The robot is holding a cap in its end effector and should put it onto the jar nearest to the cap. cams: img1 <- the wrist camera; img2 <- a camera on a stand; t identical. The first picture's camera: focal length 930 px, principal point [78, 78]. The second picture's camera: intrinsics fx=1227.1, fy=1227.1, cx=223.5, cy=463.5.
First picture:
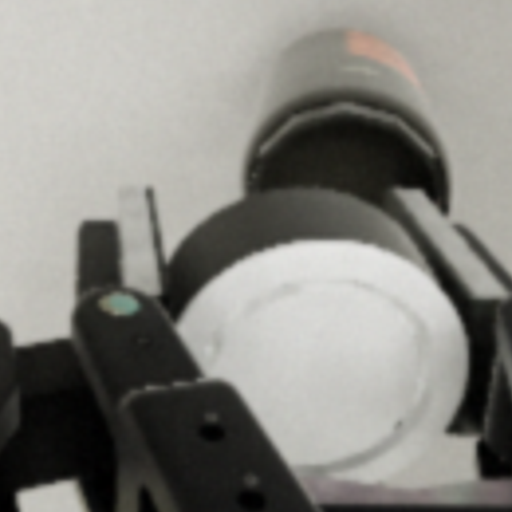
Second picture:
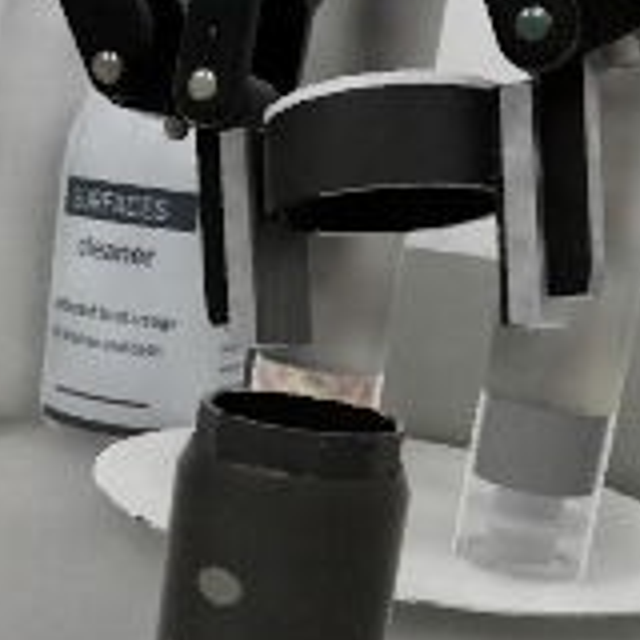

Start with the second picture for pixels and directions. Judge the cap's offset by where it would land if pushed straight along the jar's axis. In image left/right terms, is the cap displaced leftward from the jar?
No

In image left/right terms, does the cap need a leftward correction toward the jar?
Yes

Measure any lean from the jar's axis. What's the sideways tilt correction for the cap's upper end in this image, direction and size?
Right, 11°

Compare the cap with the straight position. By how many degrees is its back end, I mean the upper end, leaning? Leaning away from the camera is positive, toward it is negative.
+12°

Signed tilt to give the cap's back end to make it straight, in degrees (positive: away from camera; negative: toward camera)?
-12°

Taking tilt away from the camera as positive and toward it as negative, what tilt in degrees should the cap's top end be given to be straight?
-12°

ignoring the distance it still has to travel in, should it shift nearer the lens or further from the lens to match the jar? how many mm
nearer the lens, 1.8 mm

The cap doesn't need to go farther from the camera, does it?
No, it doesn't.
